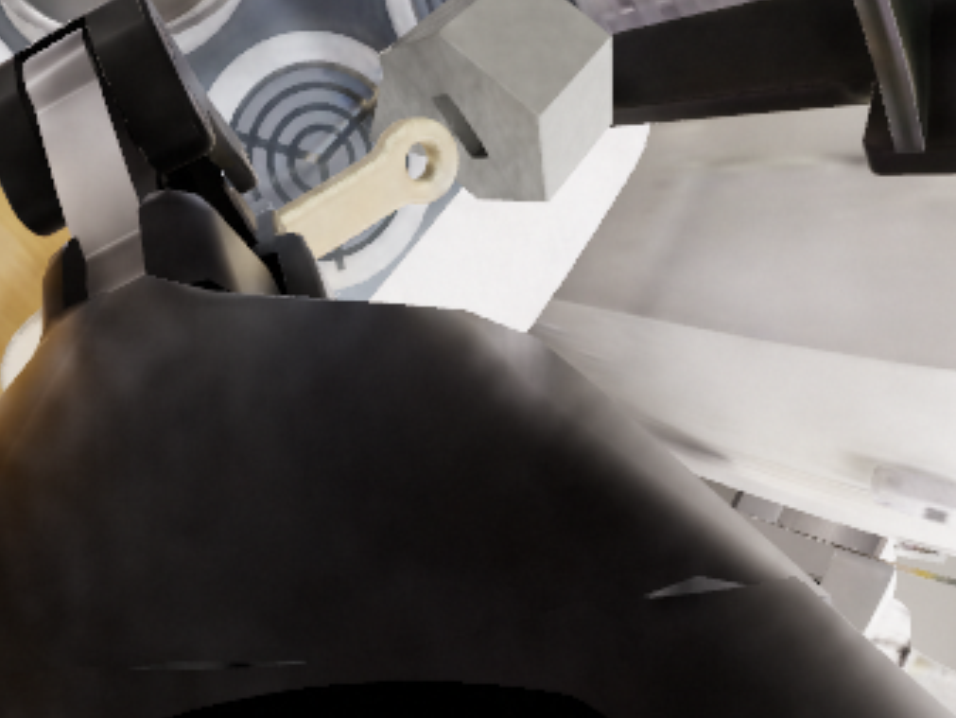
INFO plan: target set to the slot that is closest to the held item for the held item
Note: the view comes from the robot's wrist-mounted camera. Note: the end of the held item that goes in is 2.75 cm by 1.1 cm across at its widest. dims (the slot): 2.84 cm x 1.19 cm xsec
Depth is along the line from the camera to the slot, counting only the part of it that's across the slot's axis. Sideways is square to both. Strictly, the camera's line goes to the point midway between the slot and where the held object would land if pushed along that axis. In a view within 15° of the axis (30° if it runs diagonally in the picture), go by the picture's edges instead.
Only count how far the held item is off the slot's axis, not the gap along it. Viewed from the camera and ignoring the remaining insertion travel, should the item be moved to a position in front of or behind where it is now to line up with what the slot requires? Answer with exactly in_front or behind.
behind

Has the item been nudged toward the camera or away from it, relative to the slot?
Toward it

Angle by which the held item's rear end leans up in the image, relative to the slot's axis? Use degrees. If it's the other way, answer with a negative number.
+12

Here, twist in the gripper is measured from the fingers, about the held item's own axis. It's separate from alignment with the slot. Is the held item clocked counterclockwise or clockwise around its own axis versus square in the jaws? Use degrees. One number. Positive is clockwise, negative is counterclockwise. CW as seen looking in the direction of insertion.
+3

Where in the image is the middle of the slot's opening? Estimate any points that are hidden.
(460, 127)

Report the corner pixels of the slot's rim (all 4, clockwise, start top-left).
(429, 97), (448, 93), (491, 157), (471, 158)

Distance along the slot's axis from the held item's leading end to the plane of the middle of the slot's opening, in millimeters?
12.7 mm

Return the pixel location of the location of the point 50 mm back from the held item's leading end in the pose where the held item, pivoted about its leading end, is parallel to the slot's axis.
(343, 244)

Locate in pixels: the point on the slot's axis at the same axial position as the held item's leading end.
(438, 149)

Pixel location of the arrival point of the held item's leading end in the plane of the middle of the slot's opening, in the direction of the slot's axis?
(471, 118)
